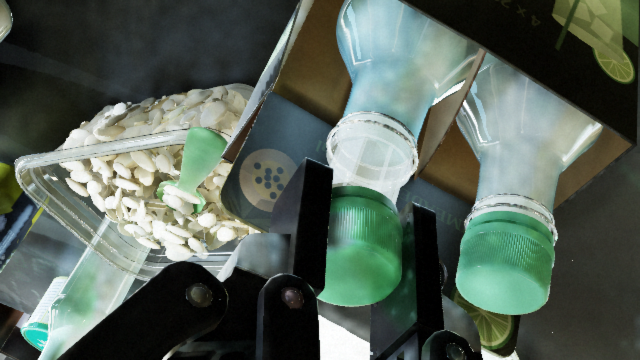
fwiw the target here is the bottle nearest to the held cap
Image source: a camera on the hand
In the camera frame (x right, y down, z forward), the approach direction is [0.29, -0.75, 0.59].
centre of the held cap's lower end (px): x=351, y=219
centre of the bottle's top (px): x=355, y=203
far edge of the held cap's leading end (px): x=343, y=249
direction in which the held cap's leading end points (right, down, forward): [0.06, -0.69, 0.72]
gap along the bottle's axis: 5.5 mm
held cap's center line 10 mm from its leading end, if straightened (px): x=340, y=250
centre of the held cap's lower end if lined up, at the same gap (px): x=349, y=219
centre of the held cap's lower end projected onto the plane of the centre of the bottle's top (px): x=357, y=202
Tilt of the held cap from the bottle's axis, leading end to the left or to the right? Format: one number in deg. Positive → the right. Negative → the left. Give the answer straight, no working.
-12
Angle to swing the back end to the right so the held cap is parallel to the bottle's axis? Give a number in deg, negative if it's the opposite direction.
-12
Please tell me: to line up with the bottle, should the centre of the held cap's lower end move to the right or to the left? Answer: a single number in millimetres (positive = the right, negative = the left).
-0.4
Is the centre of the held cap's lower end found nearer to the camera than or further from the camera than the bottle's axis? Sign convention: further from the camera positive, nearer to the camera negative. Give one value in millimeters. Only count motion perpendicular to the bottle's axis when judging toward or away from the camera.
-0.6
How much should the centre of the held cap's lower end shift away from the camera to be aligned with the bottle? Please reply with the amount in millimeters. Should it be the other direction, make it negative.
0.6
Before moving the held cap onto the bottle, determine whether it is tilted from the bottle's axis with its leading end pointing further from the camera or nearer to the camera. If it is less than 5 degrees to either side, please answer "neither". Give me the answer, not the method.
further
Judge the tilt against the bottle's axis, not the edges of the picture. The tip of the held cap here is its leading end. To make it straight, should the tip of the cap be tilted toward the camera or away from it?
The tip should be tilted 10° toward the camera.
